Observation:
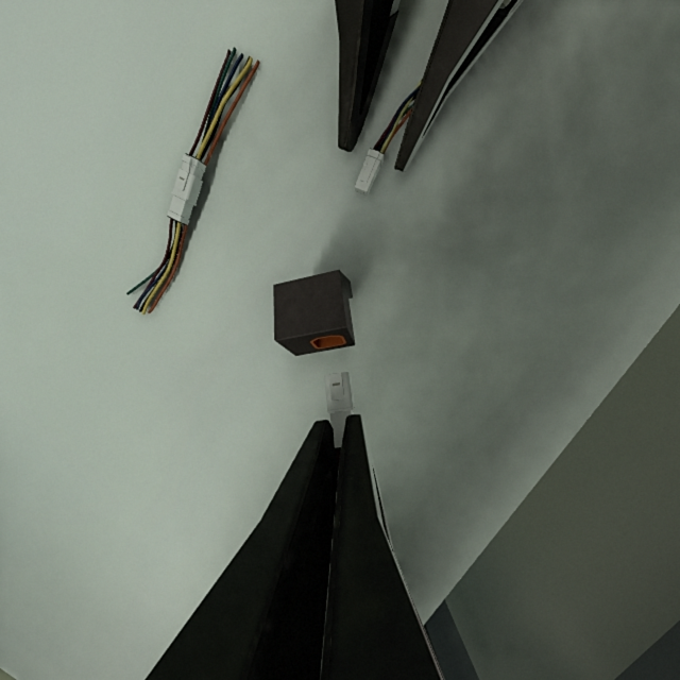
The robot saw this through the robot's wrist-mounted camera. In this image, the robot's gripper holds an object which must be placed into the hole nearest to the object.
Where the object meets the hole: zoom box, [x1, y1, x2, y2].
[260, 330, 400, 470]
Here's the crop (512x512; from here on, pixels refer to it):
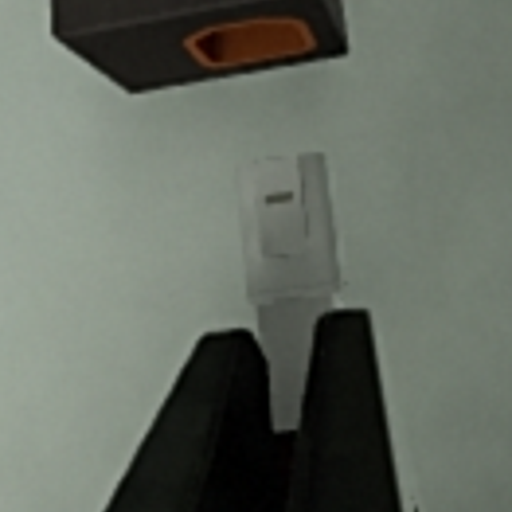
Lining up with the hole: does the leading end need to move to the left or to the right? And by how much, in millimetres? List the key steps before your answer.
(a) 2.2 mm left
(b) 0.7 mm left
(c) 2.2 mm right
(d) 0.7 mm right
Leading end at x=284, y=164, hole at x=251, y=44
Gap along the axis ≈ 14.3 mm
Pushed straight in, it lands at x=270, y=41
Its miss has a component of 19.5 px to the right
Scale that way ≈ 8.77 px/mm
Offset = 19.5 / 8.77 = 2.2 mm
Final answer: a
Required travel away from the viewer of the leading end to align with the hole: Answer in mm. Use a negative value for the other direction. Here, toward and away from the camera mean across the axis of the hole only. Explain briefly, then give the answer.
Leading end at x=284, y=164, hole at x=251, y=44
Gap along the axis ≈ 14.3 mm
Pushed straight in, it lands at x=270, y=41
Its miss has a component of 0.3 px toward the viewer
Scale that way ≈ 3.14 px/mm
Offset = 0.3 / 3.14 = 0.1 mm
Final answer: 0.1
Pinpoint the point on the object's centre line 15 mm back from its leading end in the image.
x=300, y=308
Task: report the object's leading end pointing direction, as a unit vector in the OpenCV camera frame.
[-0.11, -0.93, 0.34]
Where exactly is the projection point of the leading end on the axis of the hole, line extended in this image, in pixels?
x=264, y=167
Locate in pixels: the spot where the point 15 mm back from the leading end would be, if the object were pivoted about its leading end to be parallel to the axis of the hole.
x=300, y=308
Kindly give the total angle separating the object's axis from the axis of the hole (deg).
1 degree
